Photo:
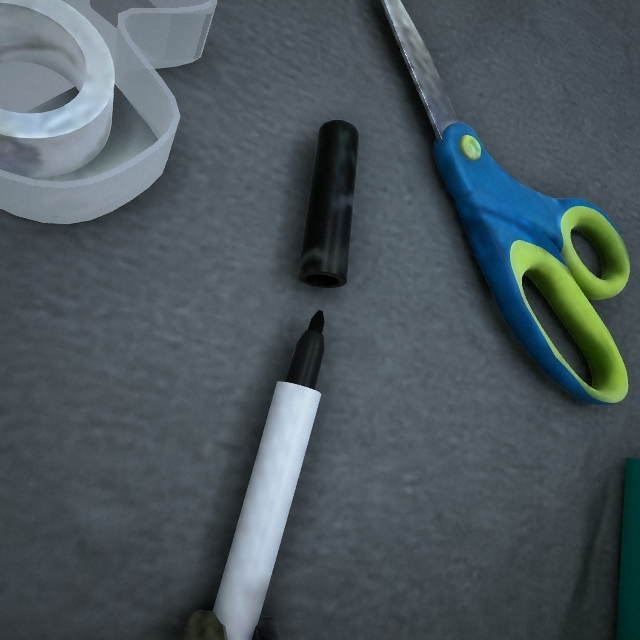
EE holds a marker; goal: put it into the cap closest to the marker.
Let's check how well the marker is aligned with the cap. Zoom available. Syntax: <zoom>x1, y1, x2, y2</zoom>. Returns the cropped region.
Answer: <zoom>200, 240, 380, 420</zoom>
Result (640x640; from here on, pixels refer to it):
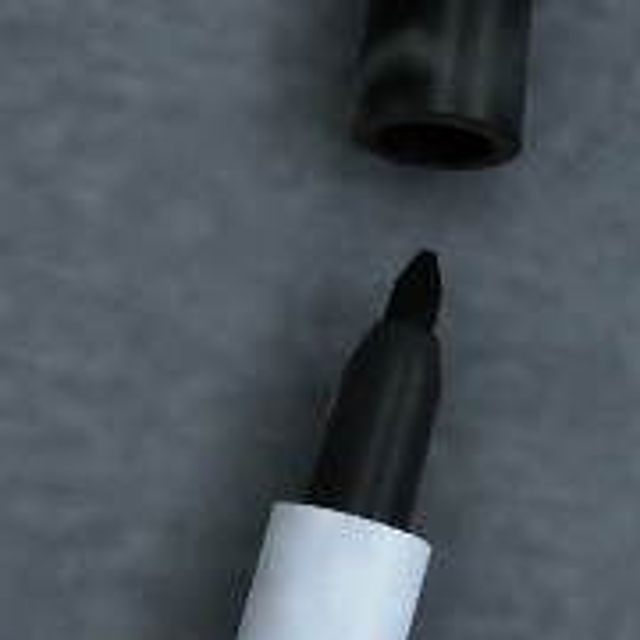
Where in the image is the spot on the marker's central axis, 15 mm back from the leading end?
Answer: (380, 429)
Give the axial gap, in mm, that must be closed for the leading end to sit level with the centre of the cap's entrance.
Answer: 9.7 mm
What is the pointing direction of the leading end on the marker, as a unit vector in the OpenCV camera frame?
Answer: [0.25, -0.92, 0.28]
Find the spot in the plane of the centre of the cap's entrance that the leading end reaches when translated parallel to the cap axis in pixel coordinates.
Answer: (440, 137)
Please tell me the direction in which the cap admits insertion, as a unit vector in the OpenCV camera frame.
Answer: [0.10, -0.97, 0.23]
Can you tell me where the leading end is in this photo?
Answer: (428, 252)
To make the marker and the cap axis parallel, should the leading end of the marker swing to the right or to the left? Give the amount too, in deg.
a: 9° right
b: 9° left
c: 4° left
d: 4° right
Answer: b
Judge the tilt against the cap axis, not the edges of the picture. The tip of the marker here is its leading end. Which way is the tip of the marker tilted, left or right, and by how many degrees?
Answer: Right, 9 degrees
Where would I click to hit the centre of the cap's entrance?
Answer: (434, 144)
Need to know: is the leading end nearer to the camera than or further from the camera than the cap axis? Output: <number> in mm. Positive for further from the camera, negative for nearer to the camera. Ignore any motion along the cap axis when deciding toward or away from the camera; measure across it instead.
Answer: -1.8
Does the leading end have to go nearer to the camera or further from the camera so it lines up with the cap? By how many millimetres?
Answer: 1.8 mm further
